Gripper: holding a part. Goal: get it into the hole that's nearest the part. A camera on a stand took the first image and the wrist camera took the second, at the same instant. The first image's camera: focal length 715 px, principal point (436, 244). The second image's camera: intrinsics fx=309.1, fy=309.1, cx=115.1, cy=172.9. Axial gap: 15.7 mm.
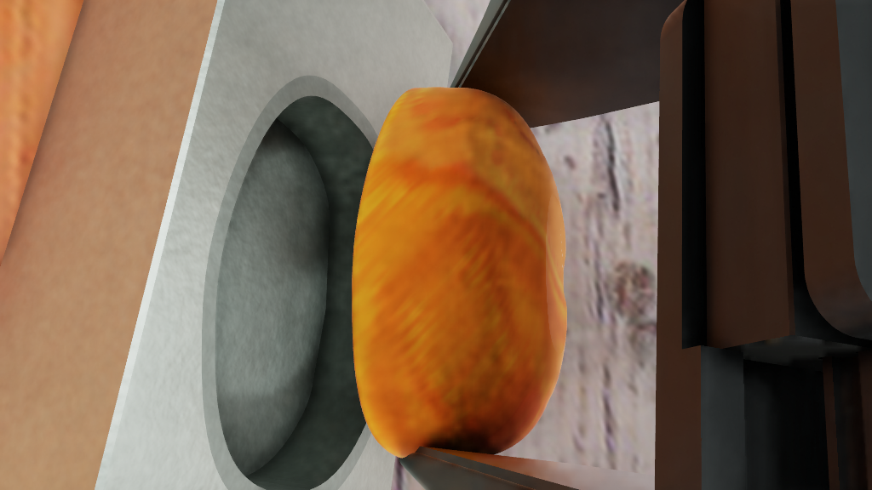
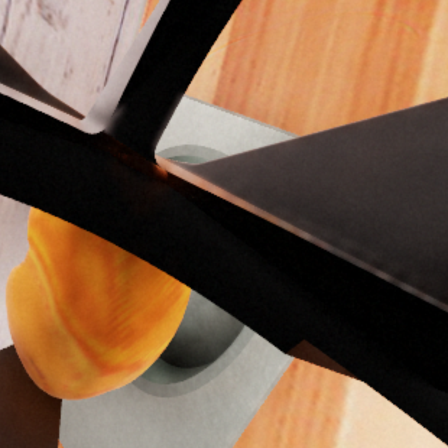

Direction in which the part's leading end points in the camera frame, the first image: [-0.91, 0.03, 0.42]
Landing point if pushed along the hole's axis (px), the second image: (141, 266)
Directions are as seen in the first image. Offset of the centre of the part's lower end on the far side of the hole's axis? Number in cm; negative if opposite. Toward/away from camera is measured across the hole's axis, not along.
0.84
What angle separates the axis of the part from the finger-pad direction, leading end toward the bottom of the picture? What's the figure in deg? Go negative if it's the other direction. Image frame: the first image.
0
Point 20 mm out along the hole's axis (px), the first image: (421, 294)
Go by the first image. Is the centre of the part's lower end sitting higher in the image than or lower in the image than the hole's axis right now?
Higher
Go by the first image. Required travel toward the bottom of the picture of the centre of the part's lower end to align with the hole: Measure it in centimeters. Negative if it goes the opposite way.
0.41
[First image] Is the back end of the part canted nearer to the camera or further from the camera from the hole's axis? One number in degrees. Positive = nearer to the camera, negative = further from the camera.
1
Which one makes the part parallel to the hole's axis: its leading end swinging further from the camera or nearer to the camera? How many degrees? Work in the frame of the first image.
Nearer, 1°
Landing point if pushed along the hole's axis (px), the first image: (345, 269)
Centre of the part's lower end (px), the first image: (420, 271)
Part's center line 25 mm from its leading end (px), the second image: (40, 278)
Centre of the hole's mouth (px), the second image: (167, 264)
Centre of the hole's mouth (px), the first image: (319, 291)
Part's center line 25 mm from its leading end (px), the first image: (558, 269)
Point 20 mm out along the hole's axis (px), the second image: (129, 267)
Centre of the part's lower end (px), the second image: (111, 268)
